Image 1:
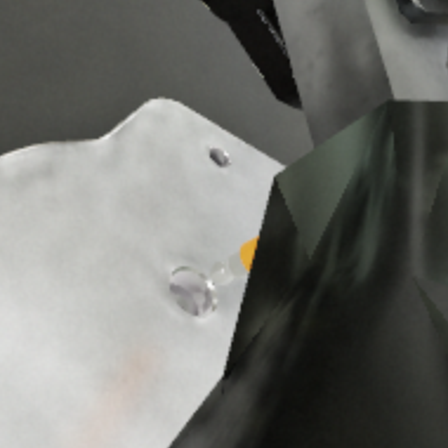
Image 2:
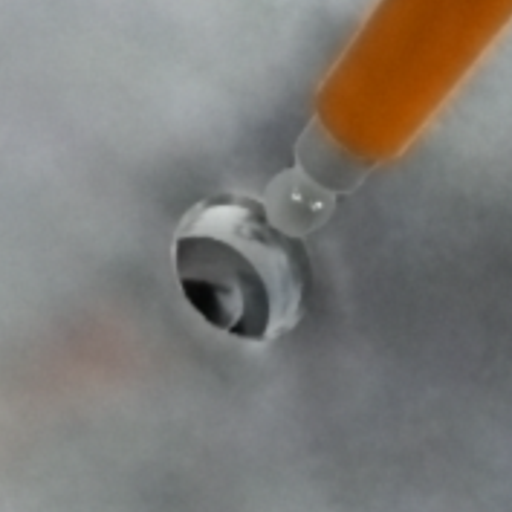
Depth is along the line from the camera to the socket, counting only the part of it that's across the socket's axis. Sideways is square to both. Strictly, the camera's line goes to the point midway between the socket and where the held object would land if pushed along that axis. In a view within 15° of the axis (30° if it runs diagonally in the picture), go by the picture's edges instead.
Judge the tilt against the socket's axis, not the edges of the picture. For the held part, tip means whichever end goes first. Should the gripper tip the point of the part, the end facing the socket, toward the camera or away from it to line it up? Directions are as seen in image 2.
Away from it
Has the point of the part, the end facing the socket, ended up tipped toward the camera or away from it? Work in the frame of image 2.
Toward the camera
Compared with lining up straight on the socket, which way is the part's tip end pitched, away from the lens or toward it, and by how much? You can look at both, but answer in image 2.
Toward the lens, 8.9°
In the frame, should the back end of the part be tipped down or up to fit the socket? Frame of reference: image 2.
down
